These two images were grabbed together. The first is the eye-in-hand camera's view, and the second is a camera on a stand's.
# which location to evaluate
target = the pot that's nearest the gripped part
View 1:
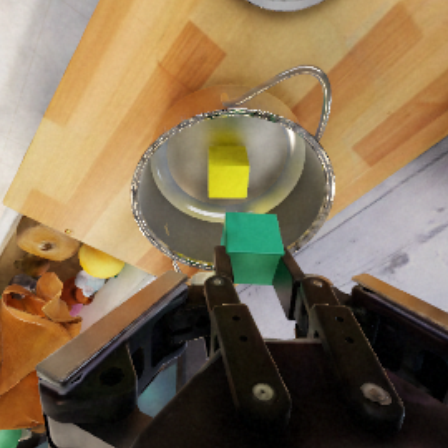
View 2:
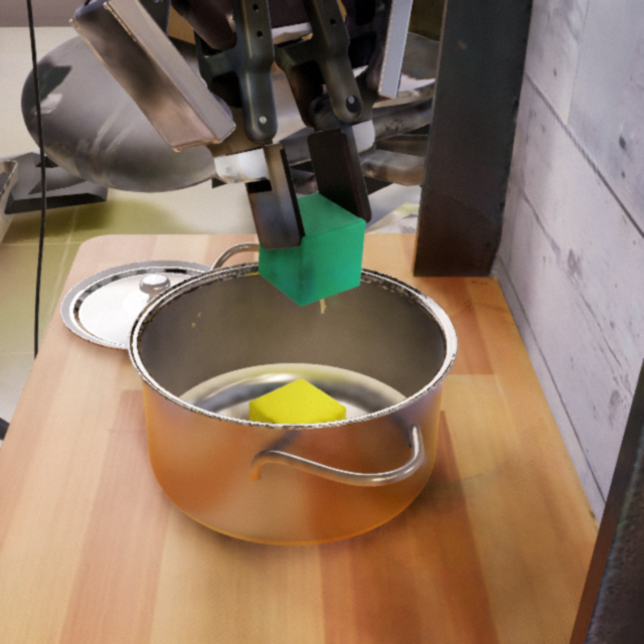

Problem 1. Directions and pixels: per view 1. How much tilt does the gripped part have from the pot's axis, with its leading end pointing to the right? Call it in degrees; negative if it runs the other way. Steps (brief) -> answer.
Leading end at [246, 229]
20 mm back along its center line: [250, 256]
If it were straight, that would be at [250, 254]
The difference has a component of 0.9 px to the left
At about 1.83 px/mm, that's 0.9 / 1.83 = 0.5 mm
Its tail end leans asin(0.5 / 20) = 1° that way, so its leading end points to the right
=> 1
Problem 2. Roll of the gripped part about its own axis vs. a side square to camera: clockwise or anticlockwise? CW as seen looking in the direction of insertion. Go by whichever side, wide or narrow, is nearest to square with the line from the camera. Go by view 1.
clockwise
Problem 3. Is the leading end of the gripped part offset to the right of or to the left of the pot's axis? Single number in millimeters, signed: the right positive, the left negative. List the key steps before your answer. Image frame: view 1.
Leading end at [246, 229], pot at [231, 207]
Gap along the axis ≈ 21.5 mm
Pushed straight in, it lands at [243, 207]
Its miss has a component of 11.8 px to the right
Scale that way ≈ 1.54 px/mm
Offset = 11.8 / 1.54 = 7.7 mm
=> 7.7
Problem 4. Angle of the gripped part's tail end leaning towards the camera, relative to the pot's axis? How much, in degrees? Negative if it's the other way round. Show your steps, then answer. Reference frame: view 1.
If it were straight, the gripped part would be seen about 44° from end-on
It's seen about 48° from end-on
Its tail end leans 48 - 44 = 4° further from the camera, so its leading end points nearer to the camera
=> -4
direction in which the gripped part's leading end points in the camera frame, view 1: [0.00, -0.71, 0.71]
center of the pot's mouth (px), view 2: [293, 333]
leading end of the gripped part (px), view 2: [308, 280]
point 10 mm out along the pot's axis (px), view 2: [293, 311]
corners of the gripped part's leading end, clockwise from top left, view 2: [256, 273], [316, 254], [361, 286], [300, 308]
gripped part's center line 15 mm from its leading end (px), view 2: [310, 246]
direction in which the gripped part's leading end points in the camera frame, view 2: [-0.06, 0.83, 0.55]
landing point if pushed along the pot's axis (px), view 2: [308, 327]
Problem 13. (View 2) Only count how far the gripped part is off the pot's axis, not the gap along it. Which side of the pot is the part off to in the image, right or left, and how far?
Right, 5.9 mm
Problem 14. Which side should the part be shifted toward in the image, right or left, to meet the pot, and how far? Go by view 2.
Left, 5.9 mm
